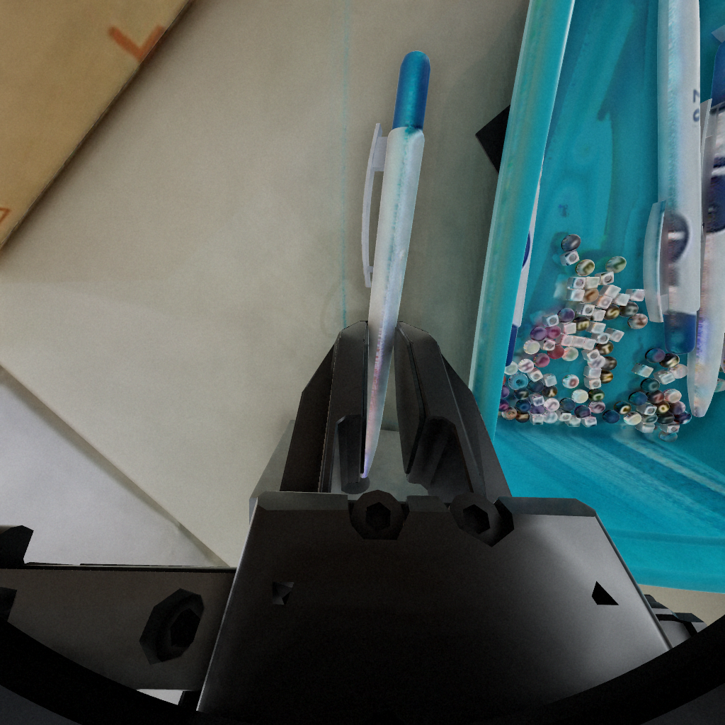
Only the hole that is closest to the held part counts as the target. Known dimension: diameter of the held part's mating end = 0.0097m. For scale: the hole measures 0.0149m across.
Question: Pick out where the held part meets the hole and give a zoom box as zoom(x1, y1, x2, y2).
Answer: zoom(280, 410, 400, 530)
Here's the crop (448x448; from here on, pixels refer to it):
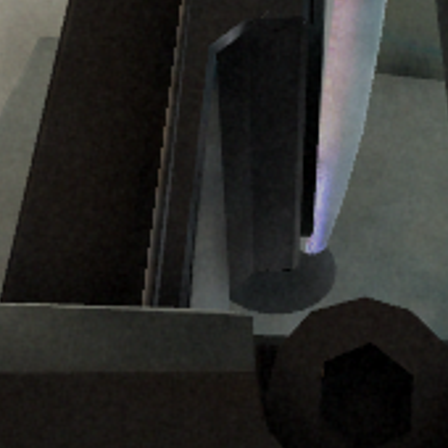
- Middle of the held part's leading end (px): (309, 246)
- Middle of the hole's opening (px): (271, 264)
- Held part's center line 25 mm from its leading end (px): (333, 58)
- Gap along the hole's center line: 0 mm
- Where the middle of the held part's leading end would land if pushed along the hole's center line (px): (309, 246)
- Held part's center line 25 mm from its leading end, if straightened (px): (336, 59)
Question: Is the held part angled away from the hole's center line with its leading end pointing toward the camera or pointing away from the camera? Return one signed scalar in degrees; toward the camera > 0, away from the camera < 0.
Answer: 0.3
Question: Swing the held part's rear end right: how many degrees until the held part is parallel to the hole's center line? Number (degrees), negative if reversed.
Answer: 0.8
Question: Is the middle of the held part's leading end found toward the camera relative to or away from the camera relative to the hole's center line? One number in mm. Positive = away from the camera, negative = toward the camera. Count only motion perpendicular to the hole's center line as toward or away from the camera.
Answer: 4
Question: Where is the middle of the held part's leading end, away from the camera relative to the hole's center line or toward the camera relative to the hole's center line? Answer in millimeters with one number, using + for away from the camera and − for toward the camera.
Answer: 4
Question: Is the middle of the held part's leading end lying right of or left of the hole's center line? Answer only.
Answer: Right
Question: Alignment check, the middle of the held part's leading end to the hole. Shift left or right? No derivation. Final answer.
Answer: Left
